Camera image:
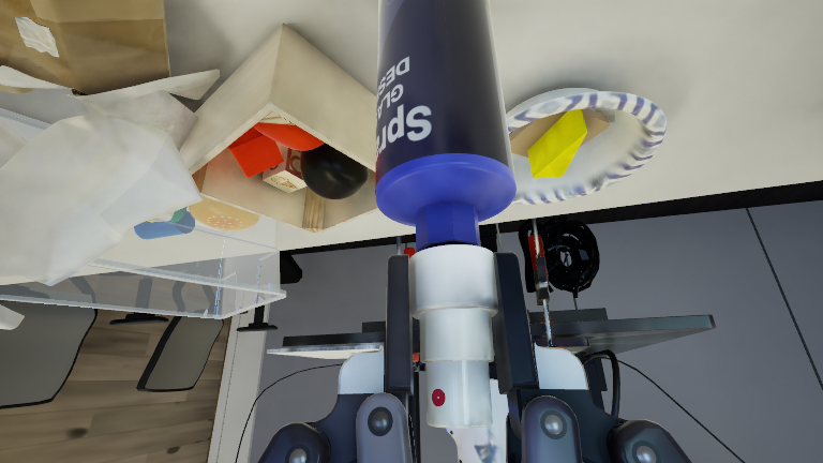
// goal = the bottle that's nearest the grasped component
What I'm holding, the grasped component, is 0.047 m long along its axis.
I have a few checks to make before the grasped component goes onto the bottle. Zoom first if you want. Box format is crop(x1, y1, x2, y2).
crop(250, 103, 610, 463)
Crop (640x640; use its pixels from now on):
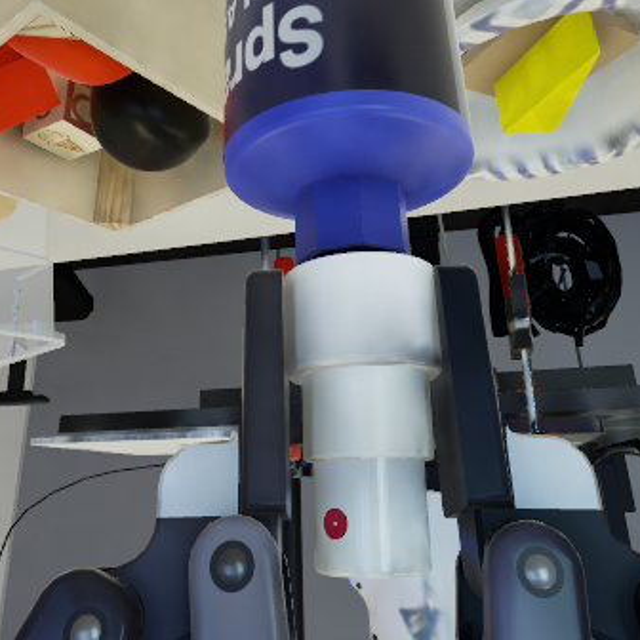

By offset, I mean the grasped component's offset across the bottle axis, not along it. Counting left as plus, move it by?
1 mm

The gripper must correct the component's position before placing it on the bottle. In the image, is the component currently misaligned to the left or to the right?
To the right

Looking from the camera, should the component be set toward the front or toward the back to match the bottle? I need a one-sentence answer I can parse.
It should be set toward the back.

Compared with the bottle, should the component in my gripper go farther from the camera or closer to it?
It should go farther from the camera.

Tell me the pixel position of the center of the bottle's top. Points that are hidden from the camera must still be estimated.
(354, 263)

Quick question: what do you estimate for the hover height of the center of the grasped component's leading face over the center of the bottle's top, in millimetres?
5

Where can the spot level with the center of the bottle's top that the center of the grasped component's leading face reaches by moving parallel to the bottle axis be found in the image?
(357, 250)
